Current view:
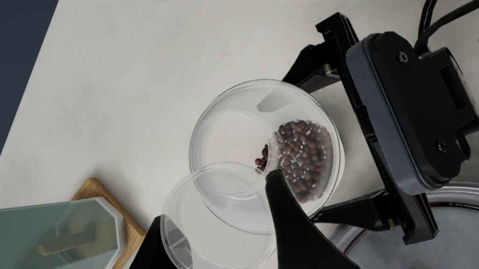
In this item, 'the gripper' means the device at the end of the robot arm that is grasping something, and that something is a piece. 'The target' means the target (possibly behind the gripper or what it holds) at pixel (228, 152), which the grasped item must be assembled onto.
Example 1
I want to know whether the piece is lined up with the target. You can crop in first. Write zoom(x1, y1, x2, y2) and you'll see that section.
zoom(120, 19, 370, 269)
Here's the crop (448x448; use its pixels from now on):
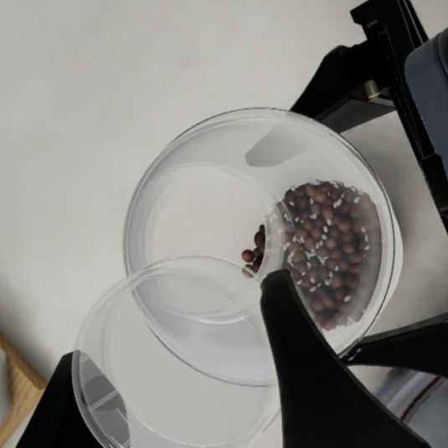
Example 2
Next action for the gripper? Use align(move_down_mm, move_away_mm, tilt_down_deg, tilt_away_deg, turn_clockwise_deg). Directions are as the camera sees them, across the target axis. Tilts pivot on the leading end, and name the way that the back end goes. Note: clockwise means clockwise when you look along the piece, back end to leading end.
align(-27.7, 3.4, -4, 5, 0)
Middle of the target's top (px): [194, 239]
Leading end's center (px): [197, 352]
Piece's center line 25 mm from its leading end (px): [167, 374]
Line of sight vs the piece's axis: 17°
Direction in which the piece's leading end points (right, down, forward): [0.22, 0.01, 0.98]
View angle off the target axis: 20°
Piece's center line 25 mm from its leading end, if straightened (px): [156, 366]
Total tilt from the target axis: 7°
